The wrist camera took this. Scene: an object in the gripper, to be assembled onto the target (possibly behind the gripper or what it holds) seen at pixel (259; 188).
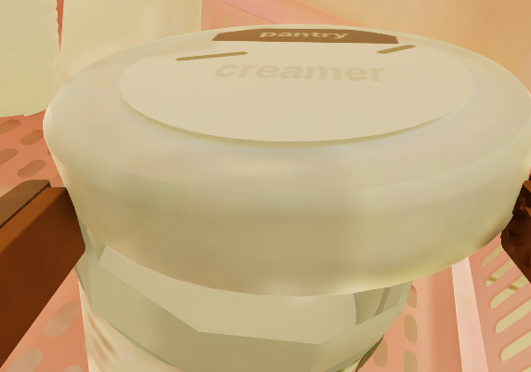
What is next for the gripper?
Swing the object's top 18° right and 3° towards the camera, pivoting on its leading end. Shift the object 4.0 mm left. Then slide it straight on.
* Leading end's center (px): (293, 144)
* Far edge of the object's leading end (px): (316, 77)
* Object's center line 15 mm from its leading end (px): (292, 77)
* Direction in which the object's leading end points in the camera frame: [0.01, 0.84, 0.55]
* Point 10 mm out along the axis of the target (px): (270, 154)
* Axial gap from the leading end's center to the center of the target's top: 13.6 mm
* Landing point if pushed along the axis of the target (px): (276, 190)
